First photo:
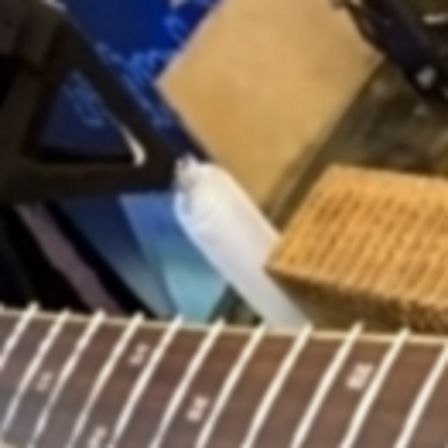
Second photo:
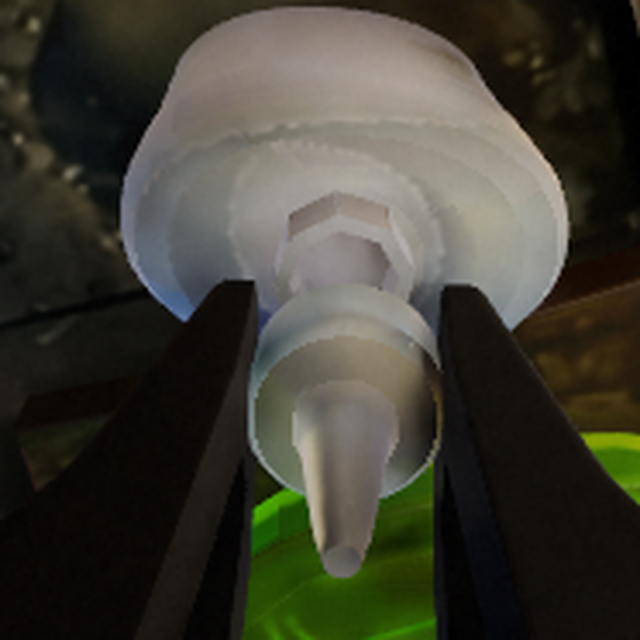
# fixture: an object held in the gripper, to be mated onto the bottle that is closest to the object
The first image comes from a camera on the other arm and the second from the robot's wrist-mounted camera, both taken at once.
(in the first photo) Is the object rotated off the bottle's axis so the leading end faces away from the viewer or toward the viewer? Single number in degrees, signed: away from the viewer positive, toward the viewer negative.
-2
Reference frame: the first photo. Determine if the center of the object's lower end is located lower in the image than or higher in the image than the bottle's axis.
lower
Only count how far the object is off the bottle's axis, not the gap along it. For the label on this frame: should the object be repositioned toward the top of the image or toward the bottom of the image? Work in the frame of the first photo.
Top
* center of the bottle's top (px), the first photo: (180, 167)
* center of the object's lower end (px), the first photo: (164, 178)
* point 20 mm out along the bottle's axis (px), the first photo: (150, 128)
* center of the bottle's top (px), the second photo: (344, 283)
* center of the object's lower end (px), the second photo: (346, 372)
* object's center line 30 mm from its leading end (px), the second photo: (342, 524)
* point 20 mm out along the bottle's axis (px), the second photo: (350, 372)
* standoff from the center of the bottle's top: 2.1 mm
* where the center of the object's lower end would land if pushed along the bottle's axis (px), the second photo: (346, 363)
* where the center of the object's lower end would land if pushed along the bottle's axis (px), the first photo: (168, 182)
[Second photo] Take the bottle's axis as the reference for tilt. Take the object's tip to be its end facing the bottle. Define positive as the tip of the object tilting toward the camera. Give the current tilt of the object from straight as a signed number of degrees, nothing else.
-3
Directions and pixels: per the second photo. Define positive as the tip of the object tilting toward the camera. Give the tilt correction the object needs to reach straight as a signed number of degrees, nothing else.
3
